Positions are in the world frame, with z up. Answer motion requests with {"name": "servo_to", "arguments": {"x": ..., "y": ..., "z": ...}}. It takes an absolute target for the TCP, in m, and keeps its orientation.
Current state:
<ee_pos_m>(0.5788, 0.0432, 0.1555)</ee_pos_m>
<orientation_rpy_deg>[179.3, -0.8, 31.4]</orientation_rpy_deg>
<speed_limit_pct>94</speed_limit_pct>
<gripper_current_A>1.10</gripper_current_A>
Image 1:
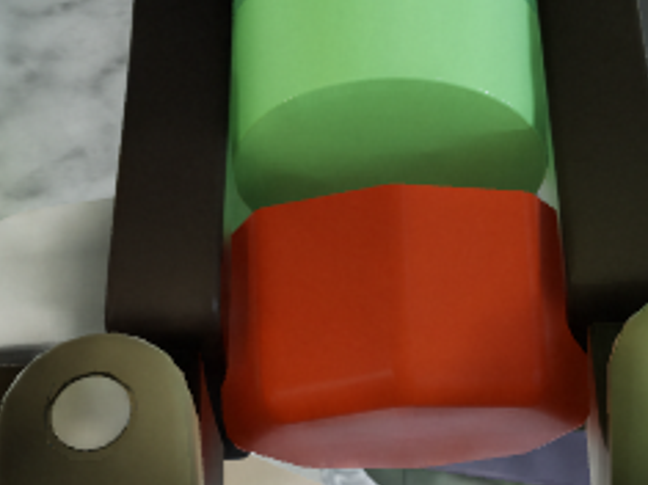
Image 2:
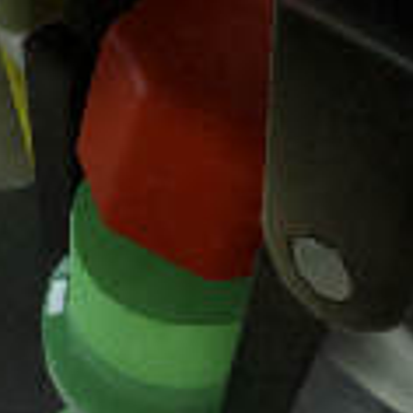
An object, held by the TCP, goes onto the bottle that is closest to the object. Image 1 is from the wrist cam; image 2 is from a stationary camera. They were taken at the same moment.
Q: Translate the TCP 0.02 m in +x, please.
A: {"name": "servo_to", "arguments": {"x": 0.5988, "y": 0.0432, "z": 0.1555}}

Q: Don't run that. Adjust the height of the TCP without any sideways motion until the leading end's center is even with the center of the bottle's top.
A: {"name": "servo_to", "arguments": {"x": 0.5788, "y": 0.0432, "z": 0.1518}}
